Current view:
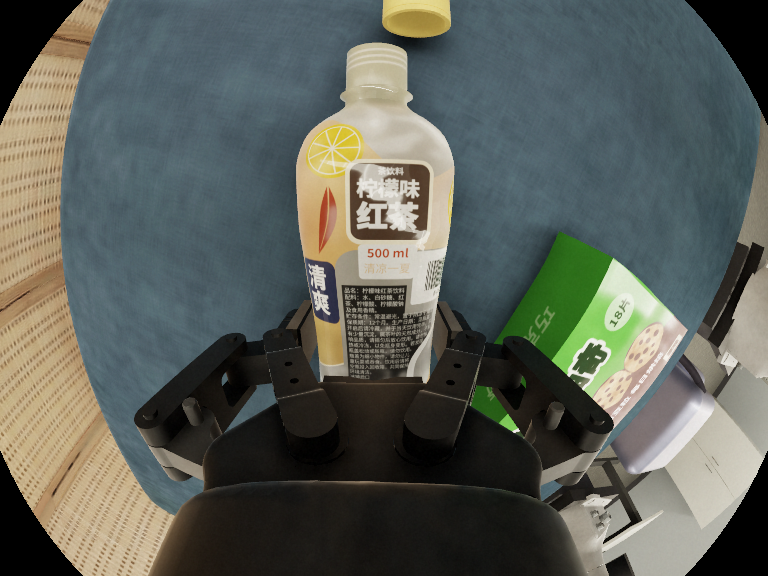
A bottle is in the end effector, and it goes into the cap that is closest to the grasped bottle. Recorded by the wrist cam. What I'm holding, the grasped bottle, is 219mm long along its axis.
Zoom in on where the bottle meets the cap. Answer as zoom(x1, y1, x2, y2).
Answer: zoom(260, 0, 560, 300)
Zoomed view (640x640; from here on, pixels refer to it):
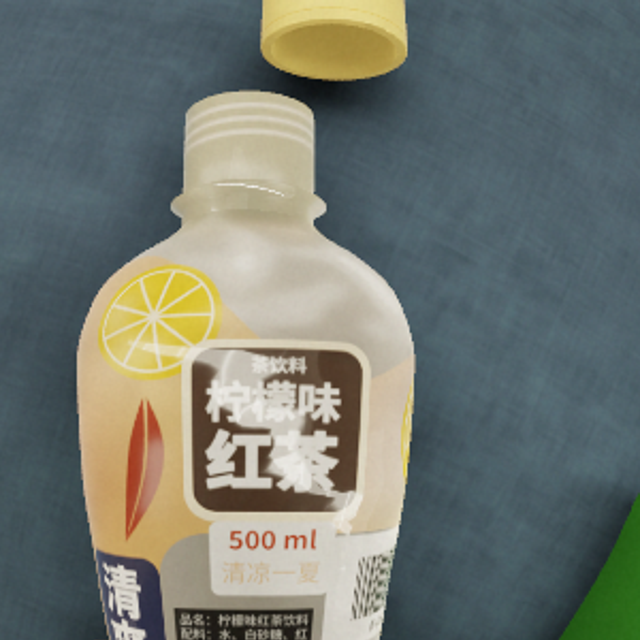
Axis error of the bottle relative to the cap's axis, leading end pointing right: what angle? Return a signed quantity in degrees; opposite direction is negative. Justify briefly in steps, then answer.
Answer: Leading end at (249, 118)
50 mm back along its center line: (246, 345)
If it were straight, that would be at (246, 346)
The difference has a component of 0.7 px right
At about 5.04 px/mm, that's 0.7 / 5.04 = 0.1 mm
Its tail end leans asin(0.1 / 50) = 0° that way
Answer: 0
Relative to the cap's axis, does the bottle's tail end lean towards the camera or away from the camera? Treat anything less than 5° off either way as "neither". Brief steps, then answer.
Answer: If it were straight, the bottle would be seen about 67° from end-on
It's seen about 64° from end-on
Its tail end leans 67 - 64 = 3° towards the camera, so its leading end points away from the camera
Answer: neither
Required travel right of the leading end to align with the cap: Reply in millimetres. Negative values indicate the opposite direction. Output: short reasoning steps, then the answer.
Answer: Leading end at (249, 118), cap at (334, 52)
Gap along the axis ≈ 19.3 mm
Pushed straight in, it lands at (251, 44)
Its miss has a component of 83.2 px left
Scale that way ≈ 4.82 px/mm
Offset = 83.2 / 4.82 = 17.3 mm
Answer: 17.3
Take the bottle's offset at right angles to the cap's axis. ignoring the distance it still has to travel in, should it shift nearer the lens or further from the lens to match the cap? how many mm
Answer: further from the lens, 3.4 mm
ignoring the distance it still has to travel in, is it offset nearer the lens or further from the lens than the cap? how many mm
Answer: nearer the lens, 3.4 mm
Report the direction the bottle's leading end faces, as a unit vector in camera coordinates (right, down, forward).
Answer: [0.01, -0.94, -0.34]
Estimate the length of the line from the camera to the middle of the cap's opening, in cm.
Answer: 14.9 cm
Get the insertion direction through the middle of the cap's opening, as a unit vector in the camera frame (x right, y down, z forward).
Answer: [0.01, -0.92, -0.40]
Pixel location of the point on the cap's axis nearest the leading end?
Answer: (334, 126)
